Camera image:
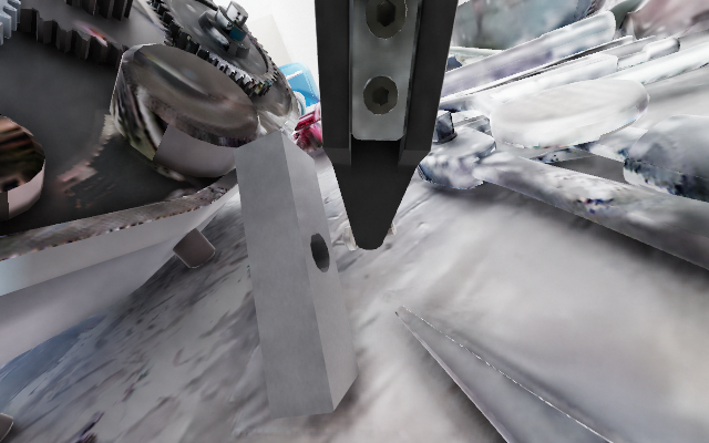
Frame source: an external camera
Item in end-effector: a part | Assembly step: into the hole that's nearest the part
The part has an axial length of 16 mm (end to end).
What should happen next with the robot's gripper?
It's lined up and straight, so guide it straight in.
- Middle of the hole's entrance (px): (320, 252)
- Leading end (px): (344, 239)
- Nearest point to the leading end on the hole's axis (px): (345, 245)
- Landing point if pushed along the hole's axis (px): (320, 246)
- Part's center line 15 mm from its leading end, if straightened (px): (391, 226)
